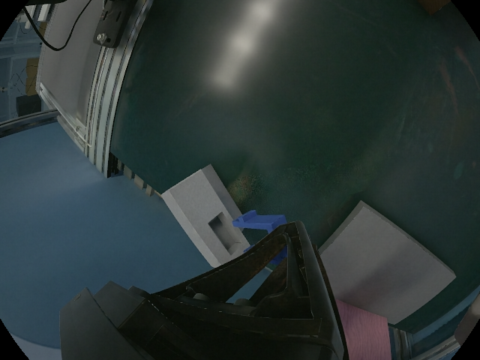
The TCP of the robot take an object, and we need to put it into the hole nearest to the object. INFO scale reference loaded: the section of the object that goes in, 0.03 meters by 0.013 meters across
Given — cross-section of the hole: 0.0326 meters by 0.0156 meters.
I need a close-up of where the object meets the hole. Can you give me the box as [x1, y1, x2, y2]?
[190, 180, 290, 280]
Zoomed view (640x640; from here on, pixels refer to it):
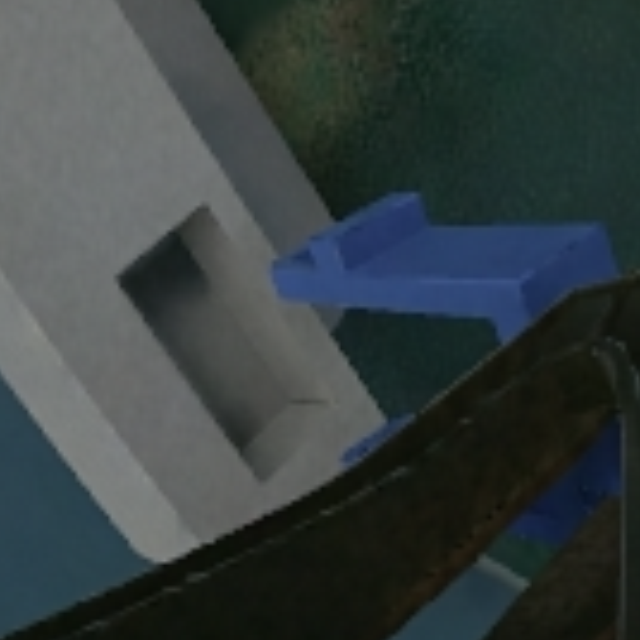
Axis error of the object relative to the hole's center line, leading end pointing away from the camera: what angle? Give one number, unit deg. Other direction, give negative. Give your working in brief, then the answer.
Leading end at [339, 358]
20 mm back along its center line: [446, 373]
If it were straight, that would be at [446, 360]
The difference has a component of 0.3 px nearer to the camera
At about 6.89 px/mm, that's 0.3 / 6.89 = 0.0 mm
Its rear end leans asin(0.0 / 20) = 0° that way
So: 0
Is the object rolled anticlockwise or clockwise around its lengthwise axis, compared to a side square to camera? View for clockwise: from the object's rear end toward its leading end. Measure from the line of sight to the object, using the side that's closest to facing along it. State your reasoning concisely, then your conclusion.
Across its leading end, its midline runs from [299, 246] to [377, 462]
Square to the camera, that would run from [357, 238] to [320, 478]
So it's rolled about 34° anticlockwise
So: Anticlockwise
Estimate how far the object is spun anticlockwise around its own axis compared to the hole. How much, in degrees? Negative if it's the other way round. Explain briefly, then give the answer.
Across its leading end, its midline runs from [299, 246] to [377, 462]
Matched to the hole, that would run from [278, 261] to [395, 447]
So it's rolled about 13° clockwise
So: -13
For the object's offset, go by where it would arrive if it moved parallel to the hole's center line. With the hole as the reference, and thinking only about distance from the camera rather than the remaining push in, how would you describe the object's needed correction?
Closer to the camera
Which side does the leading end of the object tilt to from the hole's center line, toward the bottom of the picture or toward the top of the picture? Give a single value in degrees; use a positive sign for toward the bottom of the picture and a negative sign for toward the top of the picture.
-4
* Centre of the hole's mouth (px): [233, 346]
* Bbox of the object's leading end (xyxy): [262, 227, 410, 484]
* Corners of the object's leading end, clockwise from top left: [262, 266], [334, 227], [410, 440], [343, 484]
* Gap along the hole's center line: 7.1 mm
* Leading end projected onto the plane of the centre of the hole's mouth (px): [306, 357]
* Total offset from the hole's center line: 11.0 mm
